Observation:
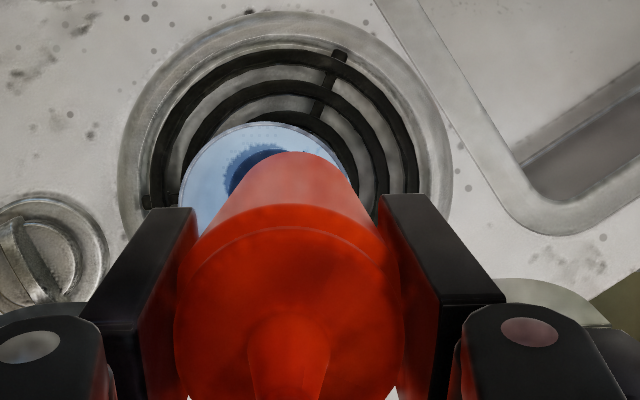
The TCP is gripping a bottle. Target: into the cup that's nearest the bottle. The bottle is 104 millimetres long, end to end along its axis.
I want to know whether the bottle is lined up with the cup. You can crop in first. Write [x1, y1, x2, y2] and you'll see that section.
[100, 30, 470, 400]
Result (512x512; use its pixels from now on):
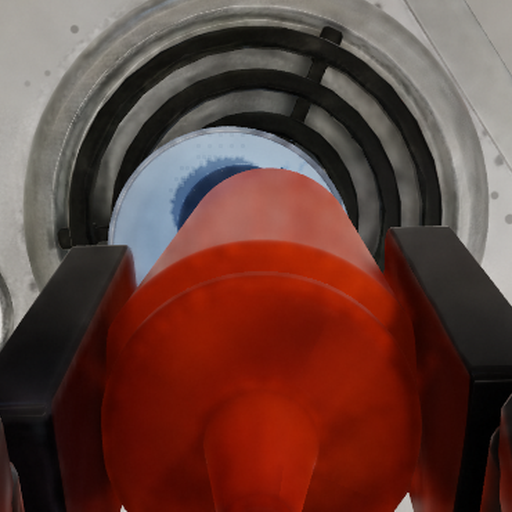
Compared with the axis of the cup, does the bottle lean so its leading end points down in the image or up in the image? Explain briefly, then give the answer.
Leading end at (269, 252)
50 mm back along its center line: (266, 322)
If it were straight, that would be at (264, 296)
The difference has a component of 26.8 px down in the image
At about 7.3 px/mm, that's 26.8 / 7.3 = 3.7 mm
Its tail end leans asin(3.7 / 50) = 4° that way, so its leading end points up in the image
Final answer: Up
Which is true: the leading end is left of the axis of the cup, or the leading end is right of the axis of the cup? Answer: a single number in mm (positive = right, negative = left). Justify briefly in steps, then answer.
Leading end at (269, 252), cup at (230, 249)
Gap along the axis ≈ 1.8 mm
Pushed straight in, it lands at (269, 250)
Its miss has a component of 38.9 px right
Scale that way ≈ 5.08 px/mm
Offset = 38.9 / 5.08 = 7.7 mm
Final answer: 7.7
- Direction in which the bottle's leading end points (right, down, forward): [-0.03, -0.17, 0.98]
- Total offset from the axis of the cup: 7.7 mm
